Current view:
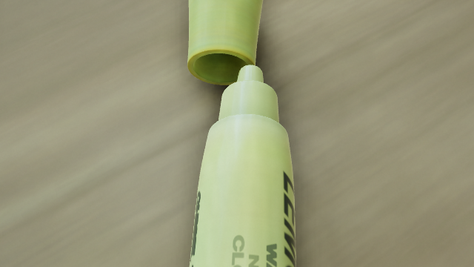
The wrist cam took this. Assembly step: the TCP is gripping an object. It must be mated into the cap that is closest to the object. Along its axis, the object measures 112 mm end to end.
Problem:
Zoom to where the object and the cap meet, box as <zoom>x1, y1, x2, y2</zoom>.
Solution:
<zoom>150, 0, 390, 240</zoom>
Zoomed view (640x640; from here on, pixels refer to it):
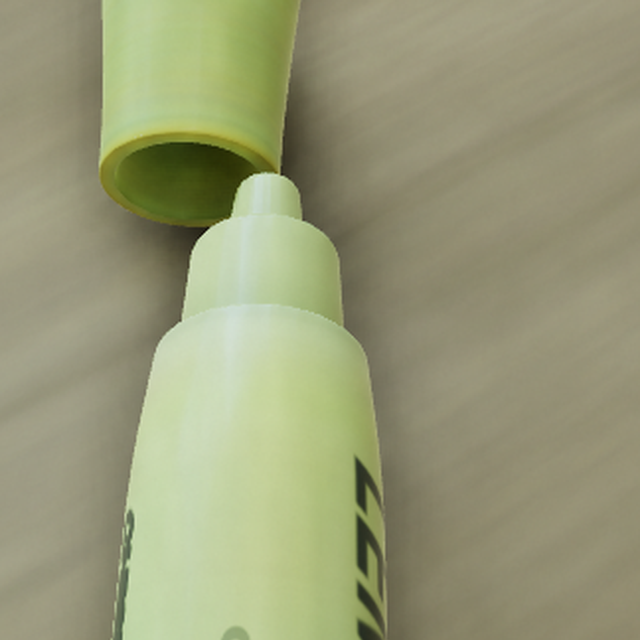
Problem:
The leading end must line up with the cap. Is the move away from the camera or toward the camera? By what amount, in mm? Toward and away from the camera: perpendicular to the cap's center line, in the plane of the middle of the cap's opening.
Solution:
away, 4.1 mm
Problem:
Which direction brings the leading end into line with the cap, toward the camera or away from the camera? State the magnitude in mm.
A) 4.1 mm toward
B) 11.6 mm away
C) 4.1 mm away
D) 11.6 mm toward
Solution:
C
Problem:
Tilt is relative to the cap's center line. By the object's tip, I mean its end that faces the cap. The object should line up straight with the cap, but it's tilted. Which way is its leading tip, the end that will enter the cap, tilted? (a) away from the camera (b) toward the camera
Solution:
a
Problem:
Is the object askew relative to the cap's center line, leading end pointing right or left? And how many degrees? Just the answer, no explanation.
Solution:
right, 1°
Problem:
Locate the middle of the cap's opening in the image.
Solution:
(189, 183)
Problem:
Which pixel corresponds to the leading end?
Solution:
(268, 176)
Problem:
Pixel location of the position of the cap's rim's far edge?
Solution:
(189, 219)
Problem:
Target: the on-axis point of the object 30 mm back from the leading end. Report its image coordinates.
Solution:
(255, 495)
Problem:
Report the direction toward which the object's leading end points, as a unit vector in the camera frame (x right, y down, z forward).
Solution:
[0.05, -0.82, 0.57]
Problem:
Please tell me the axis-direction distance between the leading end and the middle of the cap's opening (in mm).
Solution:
1.4 mm
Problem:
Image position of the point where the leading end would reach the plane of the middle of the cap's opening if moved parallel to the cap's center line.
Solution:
(268, 161)
